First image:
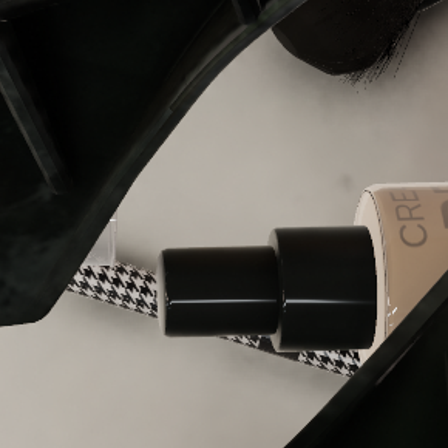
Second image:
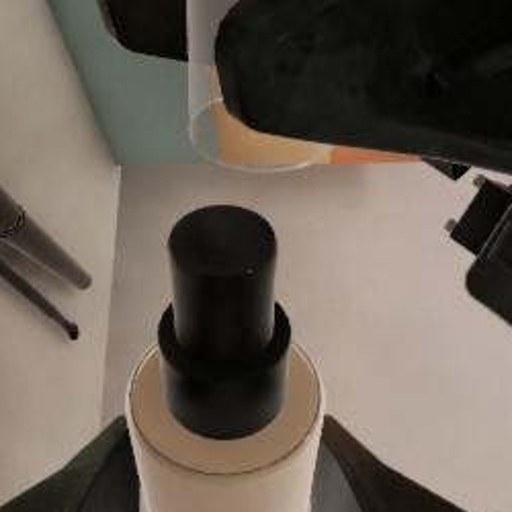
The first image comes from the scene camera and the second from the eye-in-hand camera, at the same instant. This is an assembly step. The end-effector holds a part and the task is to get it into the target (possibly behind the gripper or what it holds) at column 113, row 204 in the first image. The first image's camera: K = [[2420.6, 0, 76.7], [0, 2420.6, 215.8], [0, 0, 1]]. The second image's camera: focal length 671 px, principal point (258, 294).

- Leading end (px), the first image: (159, 293)
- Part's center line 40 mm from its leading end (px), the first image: (380, 286)
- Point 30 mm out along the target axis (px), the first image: (280, 206)
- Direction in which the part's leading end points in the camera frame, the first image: [-1.00, 0.03, -0.05]
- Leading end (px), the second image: (222, 236)
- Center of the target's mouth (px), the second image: (263, 130)
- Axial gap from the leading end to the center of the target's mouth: 9 mm
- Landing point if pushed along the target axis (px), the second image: (221, 187)
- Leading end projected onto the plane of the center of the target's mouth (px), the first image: (112, 292)
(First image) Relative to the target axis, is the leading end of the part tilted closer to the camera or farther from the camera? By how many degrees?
Closer, 1 degree
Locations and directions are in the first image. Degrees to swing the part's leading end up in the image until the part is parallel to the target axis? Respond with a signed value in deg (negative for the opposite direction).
+2
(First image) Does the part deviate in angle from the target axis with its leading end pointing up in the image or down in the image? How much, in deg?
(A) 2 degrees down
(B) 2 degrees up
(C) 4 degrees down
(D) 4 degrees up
A
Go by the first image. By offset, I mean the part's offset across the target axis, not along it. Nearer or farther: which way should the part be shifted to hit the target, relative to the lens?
Nearer
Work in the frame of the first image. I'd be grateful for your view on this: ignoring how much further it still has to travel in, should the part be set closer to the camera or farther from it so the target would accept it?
closer
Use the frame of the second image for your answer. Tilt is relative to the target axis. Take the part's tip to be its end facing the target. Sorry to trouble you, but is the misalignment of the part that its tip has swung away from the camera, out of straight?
No
